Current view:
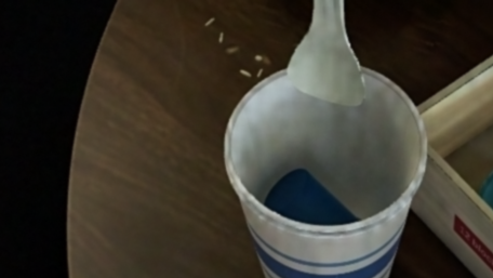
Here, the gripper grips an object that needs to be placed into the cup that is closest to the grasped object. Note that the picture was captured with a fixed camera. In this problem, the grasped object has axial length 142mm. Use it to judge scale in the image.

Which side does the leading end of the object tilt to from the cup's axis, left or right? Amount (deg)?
0°
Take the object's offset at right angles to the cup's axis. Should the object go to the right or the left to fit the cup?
It should go to the left.
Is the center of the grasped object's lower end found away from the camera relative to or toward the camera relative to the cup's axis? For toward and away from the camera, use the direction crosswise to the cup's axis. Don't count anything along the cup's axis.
away
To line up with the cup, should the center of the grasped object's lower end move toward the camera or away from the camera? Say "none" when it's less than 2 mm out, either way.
toward
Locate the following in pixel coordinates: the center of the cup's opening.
[325, 143]
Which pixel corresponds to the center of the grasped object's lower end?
[330, 100]
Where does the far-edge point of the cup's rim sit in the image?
[324, 65]
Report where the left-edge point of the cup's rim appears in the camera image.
[229, 145]
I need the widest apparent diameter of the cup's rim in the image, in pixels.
191 px
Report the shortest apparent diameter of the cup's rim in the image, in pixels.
159 px
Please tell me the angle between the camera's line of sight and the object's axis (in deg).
35°
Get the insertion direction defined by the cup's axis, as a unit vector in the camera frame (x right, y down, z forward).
[0.08, 0.52, 0.85]
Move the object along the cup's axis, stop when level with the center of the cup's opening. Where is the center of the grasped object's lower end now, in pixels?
[331, 137]
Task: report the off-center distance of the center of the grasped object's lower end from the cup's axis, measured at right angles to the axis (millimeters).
4.3 mm
